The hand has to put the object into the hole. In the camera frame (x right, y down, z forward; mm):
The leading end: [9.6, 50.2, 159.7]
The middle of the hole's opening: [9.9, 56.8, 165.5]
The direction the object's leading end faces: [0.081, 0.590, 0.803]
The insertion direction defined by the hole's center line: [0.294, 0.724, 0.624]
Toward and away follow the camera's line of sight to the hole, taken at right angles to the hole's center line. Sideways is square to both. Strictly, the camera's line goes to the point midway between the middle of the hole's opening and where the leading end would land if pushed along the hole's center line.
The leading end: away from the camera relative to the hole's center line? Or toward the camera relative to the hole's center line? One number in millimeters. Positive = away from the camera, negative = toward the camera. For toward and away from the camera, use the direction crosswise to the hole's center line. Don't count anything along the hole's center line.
-0.9
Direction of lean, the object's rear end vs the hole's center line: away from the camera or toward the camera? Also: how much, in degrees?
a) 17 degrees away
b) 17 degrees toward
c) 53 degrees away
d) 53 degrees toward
b
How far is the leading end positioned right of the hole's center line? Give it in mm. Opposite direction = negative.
2.2
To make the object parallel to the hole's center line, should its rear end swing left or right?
left
